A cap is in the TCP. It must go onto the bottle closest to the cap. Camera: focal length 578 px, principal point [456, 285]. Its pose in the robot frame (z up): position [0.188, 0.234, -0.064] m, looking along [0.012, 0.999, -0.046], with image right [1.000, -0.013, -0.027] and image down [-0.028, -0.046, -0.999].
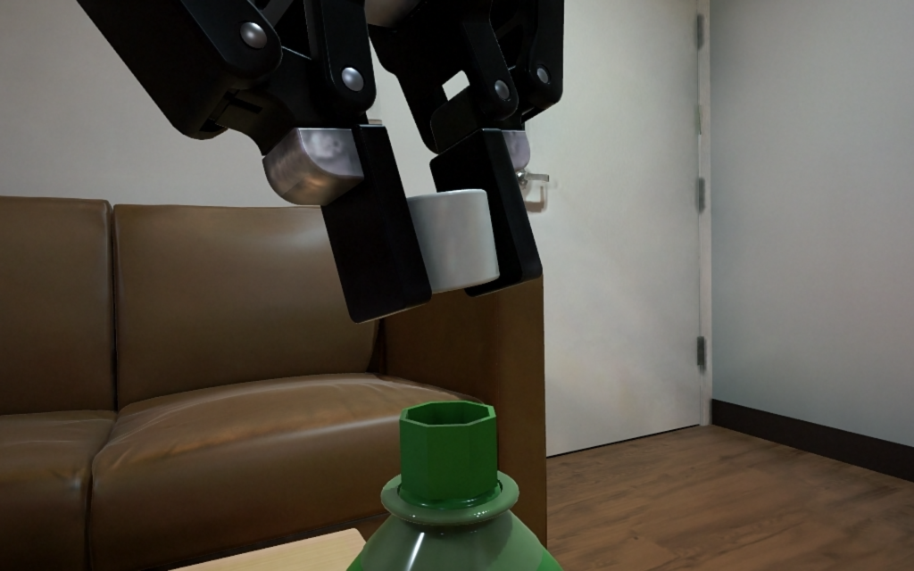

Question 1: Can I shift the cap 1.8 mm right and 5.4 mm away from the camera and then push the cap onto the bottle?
No. Swing the cap's top 8° right, pivoting on its leading end. Then make that move, and guide it straight on.
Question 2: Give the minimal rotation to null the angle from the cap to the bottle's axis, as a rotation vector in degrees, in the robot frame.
[-1, 8, 0]
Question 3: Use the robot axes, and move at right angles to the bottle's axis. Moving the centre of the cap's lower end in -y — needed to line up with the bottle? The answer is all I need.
No
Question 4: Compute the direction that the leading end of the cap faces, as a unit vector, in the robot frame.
[0.14, 0.02, -0.99]
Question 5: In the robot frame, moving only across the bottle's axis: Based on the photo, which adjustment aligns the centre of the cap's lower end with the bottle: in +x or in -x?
+x
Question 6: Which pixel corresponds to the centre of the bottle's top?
[447, 412]
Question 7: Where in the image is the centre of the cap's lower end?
[436, 288]
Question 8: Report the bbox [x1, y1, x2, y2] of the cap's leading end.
[372, 277, 499, 300]
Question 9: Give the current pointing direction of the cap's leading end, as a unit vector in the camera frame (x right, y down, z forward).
[0.16, 0.98, 0.07]
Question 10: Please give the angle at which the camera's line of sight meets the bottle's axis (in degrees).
75
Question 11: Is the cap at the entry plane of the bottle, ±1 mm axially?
No
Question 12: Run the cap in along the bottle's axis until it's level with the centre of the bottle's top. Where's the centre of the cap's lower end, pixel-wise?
[440, 418]
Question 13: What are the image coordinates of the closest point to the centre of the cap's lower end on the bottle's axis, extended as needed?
[444, 286]
